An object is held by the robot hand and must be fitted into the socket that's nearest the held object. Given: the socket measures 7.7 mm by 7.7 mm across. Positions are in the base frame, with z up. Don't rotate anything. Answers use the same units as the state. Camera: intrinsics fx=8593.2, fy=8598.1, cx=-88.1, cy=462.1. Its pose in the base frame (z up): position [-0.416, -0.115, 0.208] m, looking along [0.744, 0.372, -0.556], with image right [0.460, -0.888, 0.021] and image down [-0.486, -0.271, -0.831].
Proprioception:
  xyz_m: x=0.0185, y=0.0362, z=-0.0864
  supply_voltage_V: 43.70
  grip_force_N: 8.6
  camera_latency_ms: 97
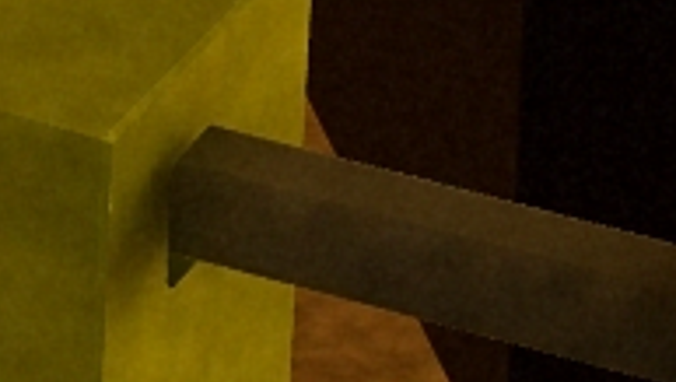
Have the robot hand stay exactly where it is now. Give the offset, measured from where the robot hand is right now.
x=0.0000, y=0.0000, z=0.0000
